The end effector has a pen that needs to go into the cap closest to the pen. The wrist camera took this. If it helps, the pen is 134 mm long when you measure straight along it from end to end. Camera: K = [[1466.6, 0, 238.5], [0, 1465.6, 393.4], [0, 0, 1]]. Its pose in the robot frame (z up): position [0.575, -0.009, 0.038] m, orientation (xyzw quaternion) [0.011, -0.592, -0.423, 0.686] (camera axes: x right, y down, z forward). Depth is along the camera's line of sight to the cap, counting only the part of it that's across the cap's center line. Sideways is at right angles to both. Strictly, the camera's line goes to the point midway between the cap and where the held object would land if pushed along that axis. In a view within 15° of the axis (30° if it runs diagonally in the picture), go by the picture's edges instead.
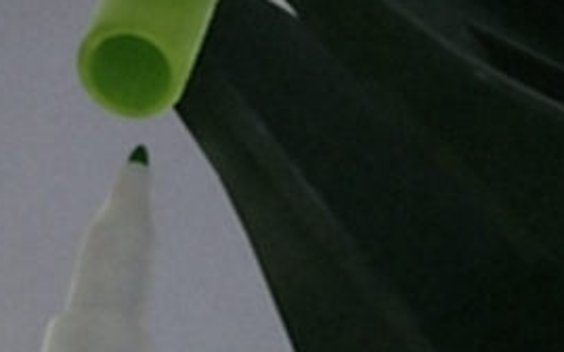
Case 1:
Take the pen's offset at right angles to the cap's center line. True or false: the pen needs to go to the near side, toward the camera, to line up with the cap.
True
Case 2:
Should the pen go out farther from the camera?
No
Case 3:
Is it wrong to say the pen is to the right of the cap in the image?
No
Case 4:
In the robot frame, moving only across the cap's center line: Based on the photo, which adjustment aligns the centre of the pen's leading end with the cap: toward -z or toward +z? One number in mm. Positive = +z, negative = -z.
-5
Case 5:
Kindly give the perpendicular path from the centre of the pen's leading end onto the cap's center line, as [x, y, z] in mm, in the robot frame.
[0.9, -5.2, -5.3]
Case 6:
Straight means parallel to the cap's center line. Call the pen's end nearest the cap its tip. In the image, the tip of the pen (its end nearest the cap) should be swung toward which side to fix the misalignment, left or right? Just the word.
right
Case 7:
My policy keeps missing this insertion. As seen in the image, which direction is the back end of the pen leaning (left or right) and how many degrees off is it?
Right, 8 degrees
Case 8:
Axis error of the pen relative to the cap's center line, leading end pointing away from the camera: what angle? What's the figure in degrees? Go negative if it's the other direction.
-16
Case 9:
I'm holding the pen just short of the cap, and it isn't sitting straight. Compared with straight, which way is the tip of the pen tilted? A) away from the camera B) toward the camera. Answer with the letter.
B
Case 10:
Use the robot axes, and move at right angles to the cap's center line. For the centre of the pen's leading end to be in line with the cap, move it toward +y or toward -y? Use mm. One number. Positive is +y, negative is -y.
-5
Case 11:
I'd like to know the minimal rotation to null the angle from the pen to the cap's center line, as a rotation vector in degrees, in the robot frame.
[-2, 11, -13]
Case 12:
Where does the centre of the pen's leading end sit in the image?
(141, 145)
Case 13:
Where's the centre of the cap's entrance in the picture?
(130, 71)
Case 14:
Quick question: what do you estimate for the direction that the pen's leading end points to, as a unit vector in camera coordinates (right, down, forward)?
[0.13, -0.86, 0.49]
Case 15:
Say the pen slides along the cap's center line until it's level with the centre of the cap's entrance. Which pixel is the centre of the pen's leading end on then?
(145, 135)
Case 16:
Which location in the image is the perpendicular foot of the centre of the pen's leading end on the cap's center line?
(125, 81)
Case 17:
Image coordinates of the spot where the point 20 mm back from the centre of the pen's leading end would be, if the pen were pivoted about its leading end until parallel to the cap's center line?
(96, 262)
